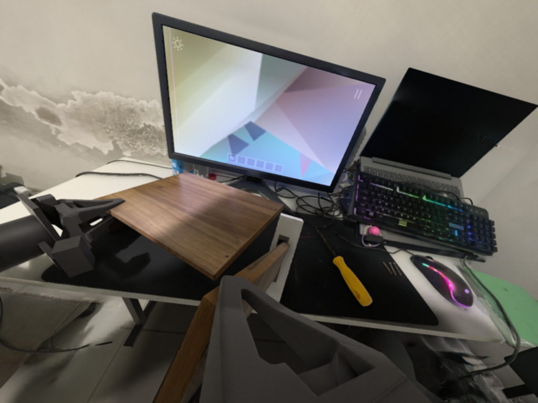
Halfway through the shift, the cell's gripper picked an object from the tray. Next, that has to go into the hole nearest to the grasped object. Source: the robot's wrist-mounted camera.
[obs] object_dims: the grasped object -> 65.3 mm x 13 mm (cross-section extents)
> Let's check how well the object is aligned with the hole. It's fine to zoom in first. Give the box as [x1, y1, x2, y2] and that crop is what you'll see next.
[90, 143, 350, 403]
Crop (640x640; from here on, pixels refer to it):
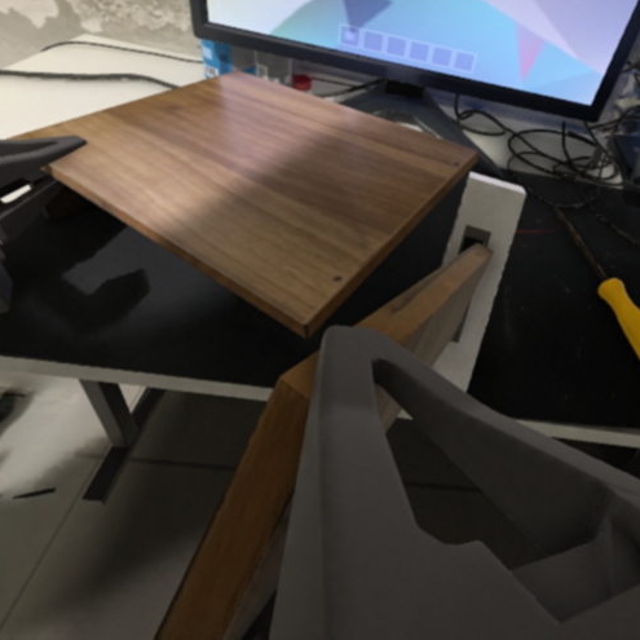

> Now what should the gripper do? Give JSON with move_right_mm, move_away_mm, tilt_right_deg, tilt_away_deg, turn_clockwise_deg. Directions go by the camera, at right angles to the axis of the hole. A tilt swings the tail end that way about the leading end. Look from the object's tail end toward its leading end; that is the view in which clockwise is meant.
{"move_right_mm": -2.0, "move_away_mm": -1.4, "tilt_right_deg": 11, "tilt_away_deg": 9, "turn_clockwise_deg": -9}
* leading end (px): (464, 290)
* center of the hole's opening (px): (462, 284)
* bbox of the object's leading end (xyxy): [435, 241, 494, 338]
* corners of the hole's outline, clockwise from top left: (465, 235), (486, 242), (458, 332), (438, 326)
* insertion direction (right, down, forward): [0.10, -0.07, 0.99]
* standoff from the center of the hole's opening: 5.1 mm
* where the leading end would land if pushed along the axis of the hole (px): (464, 287)
